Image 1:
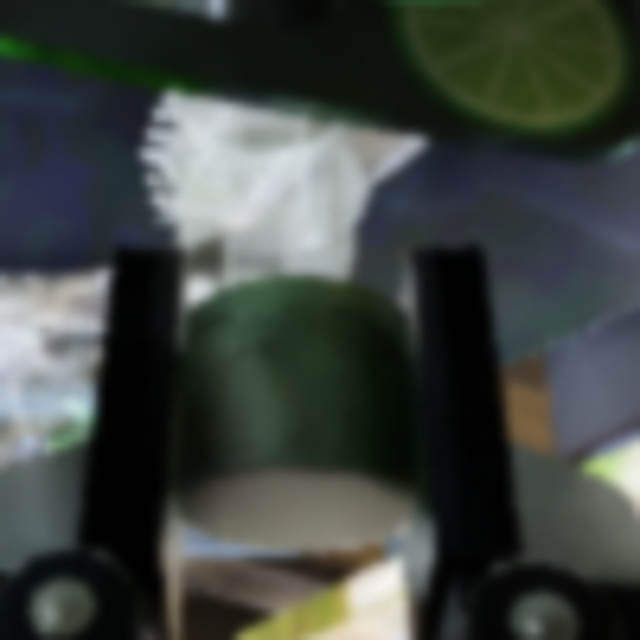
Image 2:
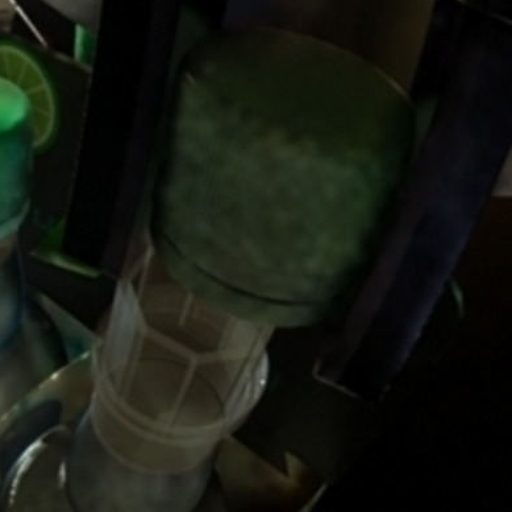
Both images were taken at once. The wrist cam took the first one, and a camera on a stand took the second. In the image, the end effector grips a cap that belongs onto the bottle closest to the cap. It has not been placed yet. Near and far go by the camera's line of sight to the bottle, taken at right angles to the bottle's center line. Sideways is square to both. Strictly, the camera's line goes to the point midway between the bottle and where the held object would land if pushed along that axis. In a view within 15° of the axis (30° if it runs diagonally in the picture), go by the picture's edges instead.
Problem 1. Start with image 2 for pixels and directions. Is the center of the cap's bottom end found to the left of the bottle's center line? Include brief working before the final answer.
Leading end at [256, 240], bottle at [202, 295]
Gap along the axis ≈ 9.4 mm
Pushed straight on, it lands at [234, 299]
Its miss has a component of 31.9 px to the right
Scale that way ≈ 8.11 px/mm
Offset = 31.9 / 8.11 = 3.9 mm
Answer: no
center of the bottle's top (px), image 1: [261, 271]
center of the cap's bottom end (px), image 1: [295, 337]
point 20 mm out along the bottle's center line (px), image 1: [257, 433]
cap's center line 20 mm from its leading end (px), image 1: [294, 513]
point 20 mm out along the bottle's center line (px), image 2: [243, 157]
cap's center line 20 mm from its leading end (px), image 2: [305, 80]
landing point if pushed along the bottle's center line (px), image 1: [296, 263]
